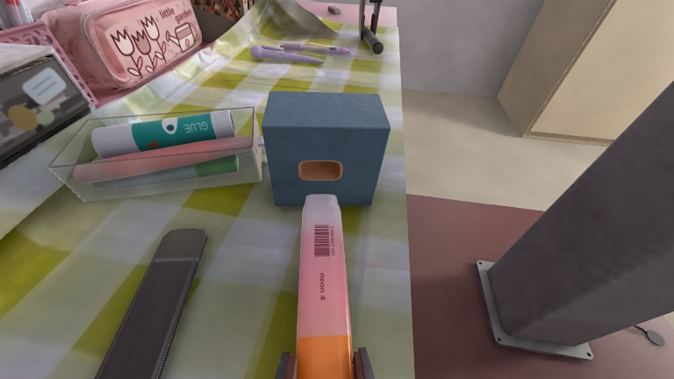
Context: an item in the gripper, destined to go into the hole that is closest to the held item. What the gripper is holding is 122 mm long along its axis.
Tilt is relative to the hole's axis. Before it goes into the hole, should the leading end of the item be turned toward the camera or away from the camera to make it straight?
away
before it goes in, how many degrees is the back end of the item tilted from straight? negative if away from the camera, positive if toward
-3°
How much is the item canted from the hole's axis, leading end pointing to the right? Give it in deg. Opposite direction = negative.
0
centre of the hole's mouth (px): (320, 170)
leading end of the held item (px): (321, 198)
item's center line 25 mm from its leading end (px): (321, 229)
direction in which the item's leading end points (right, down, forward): [-0.06, -0.76, 0.65]
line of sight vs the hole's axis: 42 deg
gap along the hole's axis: 29 mm
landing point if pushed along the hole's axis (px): (320, 170)
